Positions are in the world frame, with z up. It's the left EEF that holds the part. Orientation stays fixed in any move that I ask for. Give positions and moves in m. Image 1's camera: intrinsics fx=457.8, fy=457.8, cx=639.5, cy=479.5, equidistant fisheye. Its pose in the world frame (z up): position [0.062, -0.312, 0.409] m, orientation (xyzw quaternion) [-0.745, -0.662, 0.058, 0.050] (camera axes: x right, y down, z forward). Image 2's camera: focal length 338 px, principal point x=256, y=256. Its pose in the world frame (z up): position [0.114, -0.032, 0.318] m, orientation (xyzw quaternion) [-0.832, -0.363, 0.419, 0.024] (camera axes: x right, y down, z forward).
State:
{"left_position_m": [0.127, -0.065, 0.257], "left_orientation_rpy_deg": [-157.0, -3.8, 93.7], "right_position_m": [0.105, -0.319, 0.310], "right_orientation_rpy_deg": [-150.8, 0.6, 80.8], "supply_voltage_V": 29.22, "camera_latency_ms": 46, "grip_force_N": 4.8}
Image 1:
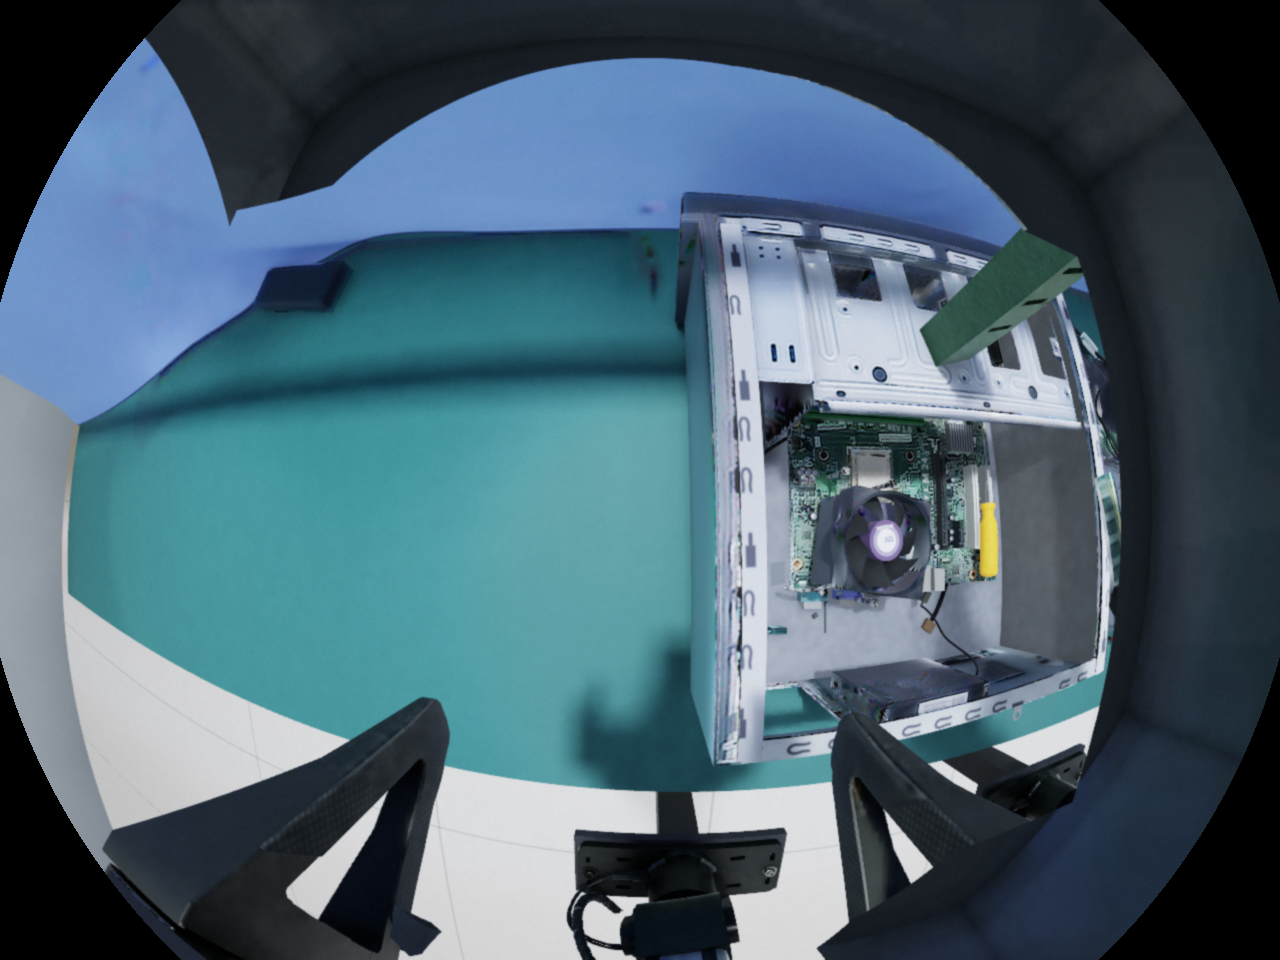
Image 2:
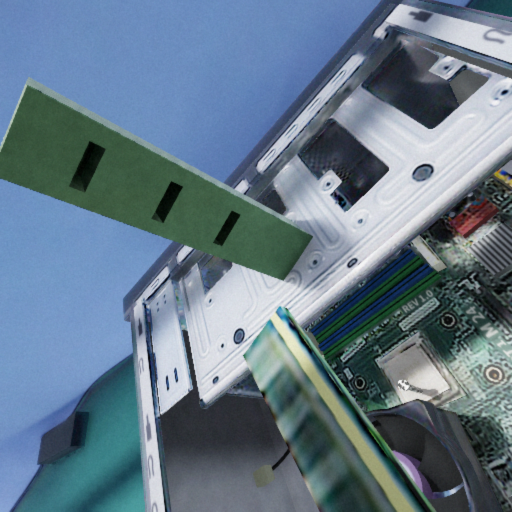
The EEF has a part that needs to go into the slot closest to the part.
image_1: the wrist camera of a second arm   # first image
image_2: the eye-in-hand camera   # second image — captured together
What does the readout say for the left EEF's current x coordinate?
0.127 m
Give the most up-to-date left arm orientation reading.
[-157.0, -3.8, 93.7]
